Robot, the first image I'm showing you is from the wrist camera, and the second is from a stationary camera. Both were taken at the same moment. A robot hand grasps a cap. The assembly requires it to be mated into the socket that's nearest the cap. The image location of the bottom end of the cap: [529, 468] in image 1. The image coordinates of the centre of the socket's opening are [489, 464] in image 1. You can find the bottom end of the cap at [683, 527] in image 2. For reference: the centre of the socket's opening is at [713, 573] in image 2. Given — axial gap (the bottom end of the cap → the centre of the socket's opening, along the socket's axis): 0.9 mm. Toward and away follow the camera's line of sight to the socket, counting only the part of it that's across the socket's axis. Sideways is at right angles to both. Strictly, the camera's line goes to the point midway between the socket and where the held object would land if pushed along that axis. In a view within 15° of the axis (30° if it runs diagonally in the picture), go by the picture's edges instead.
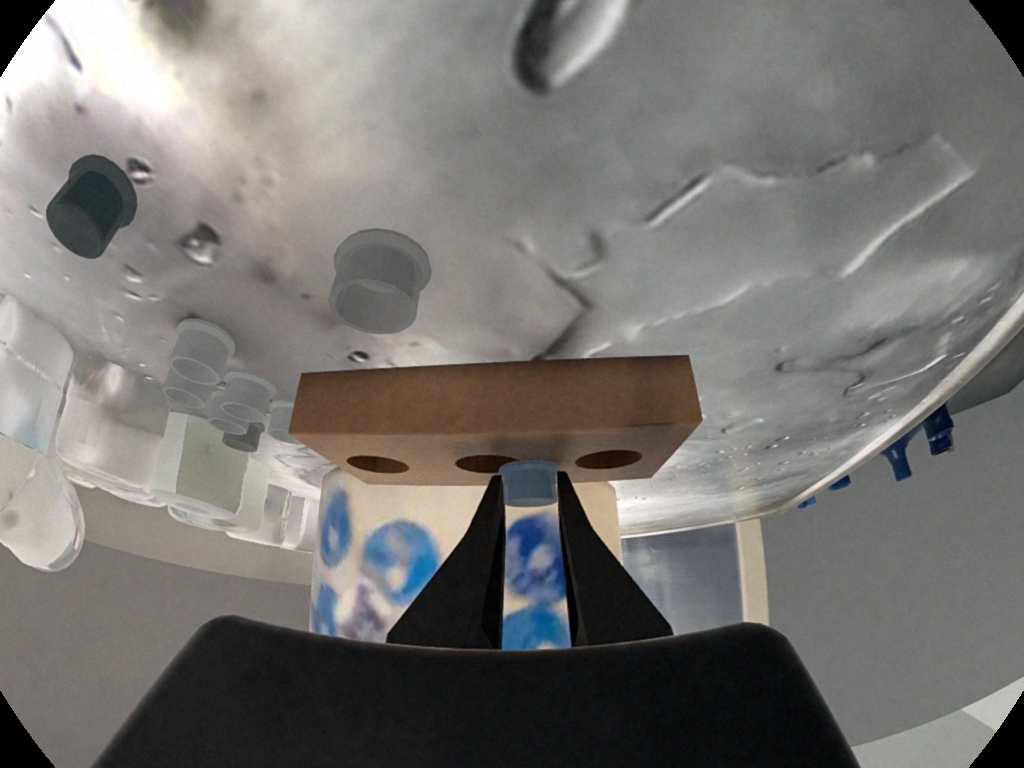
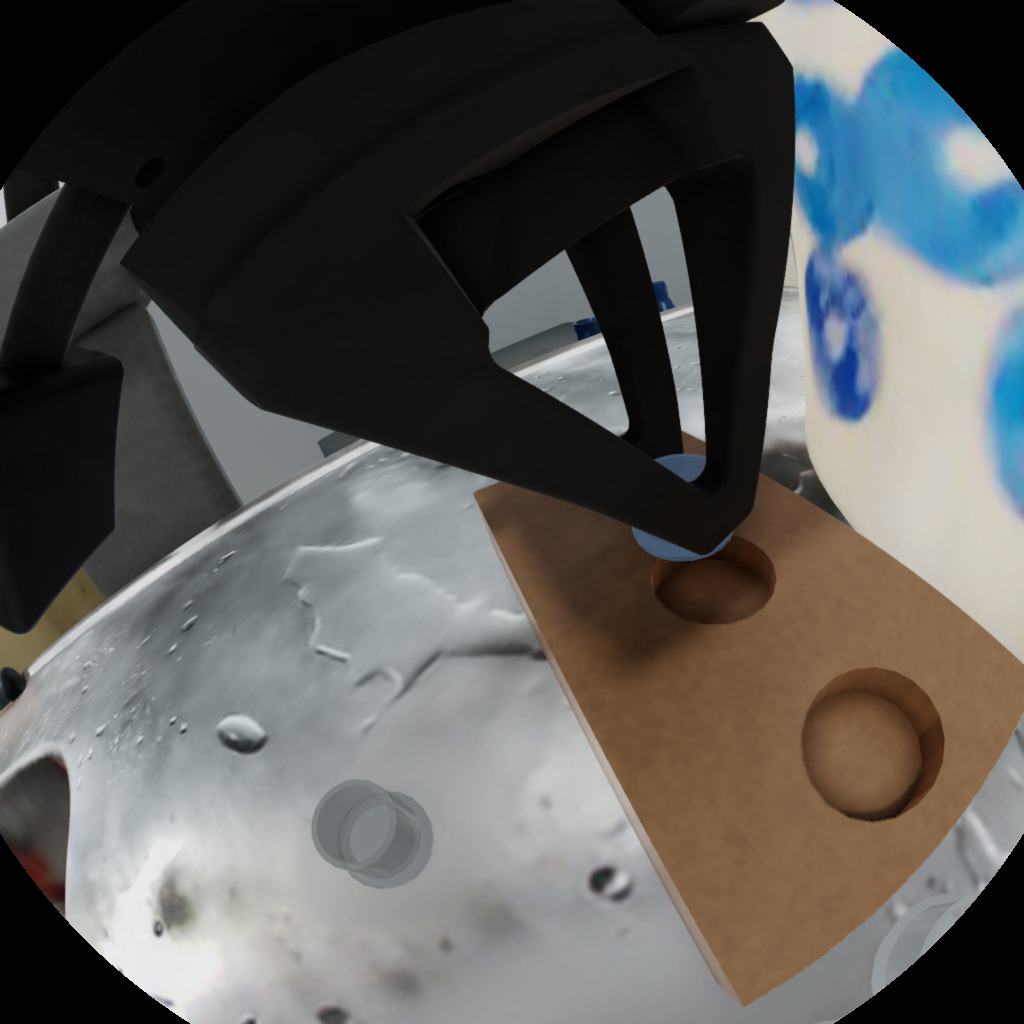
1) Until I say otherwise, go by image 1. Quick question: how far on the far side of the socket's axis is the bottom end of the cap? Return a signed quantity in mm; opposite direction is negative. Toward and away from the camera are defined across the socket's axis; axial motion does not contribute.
+2
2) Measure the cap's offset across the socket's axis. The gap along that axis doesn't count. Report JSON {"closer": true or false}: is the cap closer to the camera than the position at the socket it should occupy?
{"closer": false}
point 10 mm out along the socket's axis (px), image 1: [488, 491]
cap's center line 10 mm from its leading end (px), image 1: [530, 494]
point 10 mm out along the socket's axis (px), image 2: [715, 533]
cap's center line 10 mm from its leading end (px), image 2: [681, 488]
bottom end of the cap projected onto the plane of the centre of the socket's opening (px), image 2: [683, 530]
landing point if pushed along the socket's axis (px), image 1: [529, 466]
